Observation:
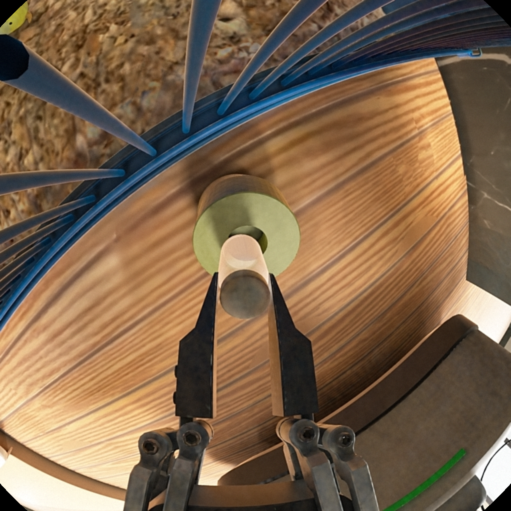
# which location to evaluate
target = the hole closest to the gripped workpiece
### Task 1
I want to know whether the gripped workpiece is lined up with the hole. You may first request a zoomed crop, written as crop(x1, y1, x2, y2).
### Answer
crop(130, 190, 310, 370)
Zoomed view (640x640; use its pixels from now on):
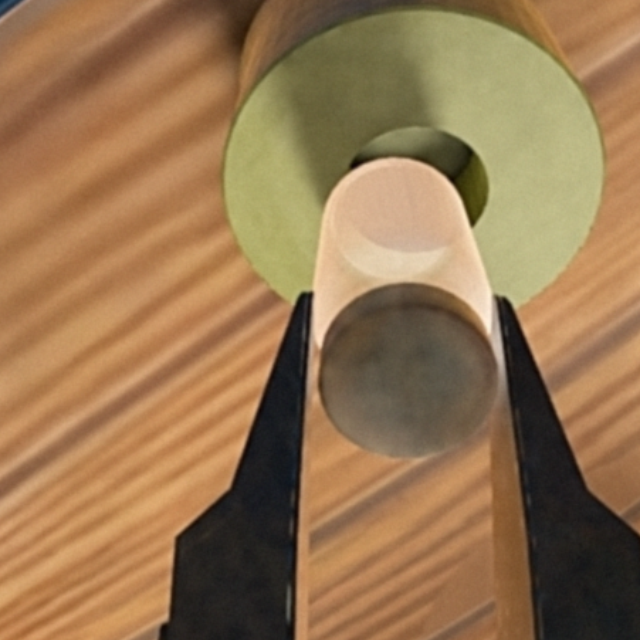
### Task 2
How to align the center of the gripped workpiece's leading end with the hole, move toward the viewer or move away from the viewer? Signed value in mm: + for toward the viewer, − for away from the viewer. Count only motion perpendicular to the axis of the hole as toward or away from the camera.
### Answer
1.9
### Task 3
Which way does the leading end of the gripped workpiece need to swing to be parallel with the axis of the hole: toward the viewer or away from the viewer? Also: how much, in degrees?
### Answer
toward, 14 deg
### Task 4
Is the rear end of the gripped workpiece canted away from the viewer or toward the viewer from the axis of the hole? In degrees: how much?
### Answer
toward, 14 deg
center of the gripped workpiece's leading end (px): (394, 223)
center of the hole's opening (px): (415, 192)
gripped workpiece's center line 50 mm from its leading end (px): (408, 379)
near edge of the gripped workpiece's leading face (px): (387, 155)
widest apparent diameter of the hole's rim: 147 px
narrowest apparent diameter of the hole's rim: 125 px
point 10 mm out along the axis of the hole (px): (419, 226)
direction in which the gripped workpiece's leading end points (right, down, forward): [-0.09, -0.35, 0.93]
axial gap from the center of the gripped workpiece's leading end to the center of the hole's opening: 5.6 mm
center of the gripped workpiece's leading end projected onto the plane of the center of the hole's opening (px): (392, 204)
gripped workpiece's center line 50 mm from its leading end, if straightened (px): (412, 459)
